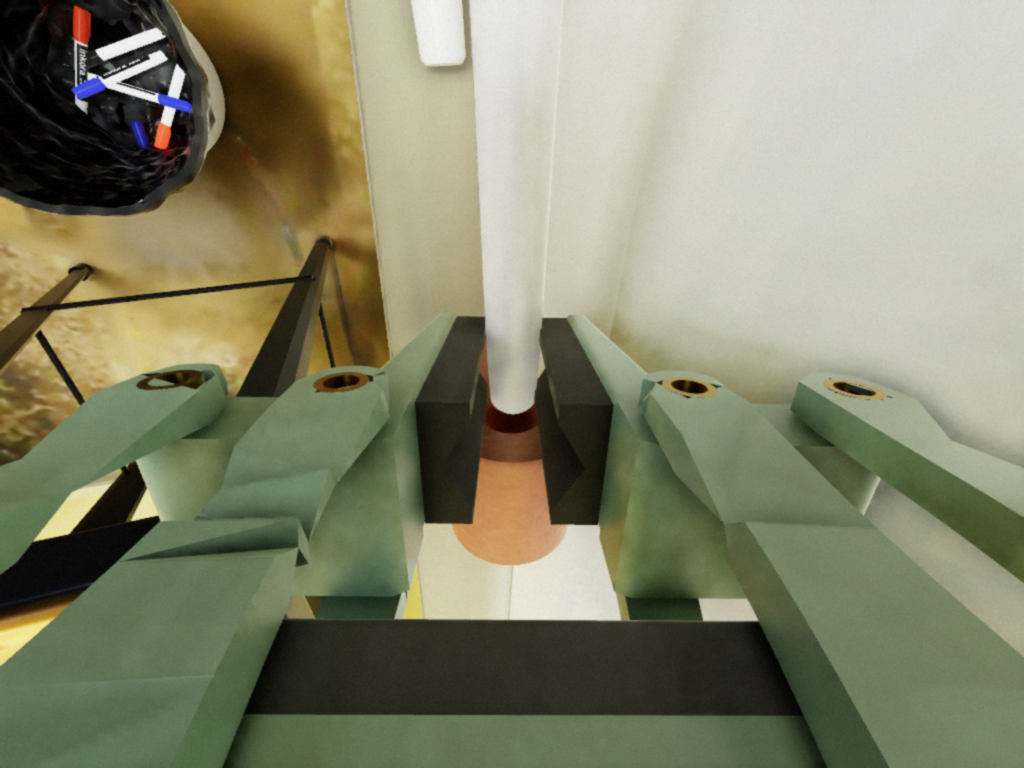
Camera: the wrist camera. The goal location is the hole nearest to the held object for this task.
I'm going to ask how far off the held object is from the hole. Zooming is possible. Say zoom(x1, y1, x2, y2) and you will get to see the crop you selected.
zoom(350, 200, 650, 500)
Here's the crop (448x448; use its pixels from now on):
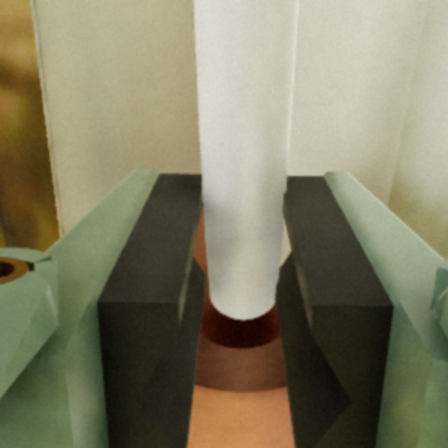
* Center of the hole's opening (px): [242, 318]
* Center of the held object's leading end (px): [243, 299]
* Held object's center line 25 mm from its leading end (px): [244, 187]
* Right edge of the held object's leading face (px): [276, 300]
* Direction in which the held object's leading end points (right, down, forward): [0.00, 0.71, 0.70]
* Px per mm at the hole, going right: 5.4
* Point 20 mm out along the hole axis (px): [244, 224]
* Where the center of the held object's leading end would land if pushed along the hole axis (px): [243, 319]
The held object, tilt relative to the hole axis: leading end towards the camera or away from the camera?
Away
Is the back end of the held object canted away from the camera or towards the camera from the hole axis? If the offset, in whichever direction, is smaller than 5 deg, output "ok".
Towards
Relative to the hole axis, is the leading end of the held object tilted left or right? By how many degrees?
1 deg right
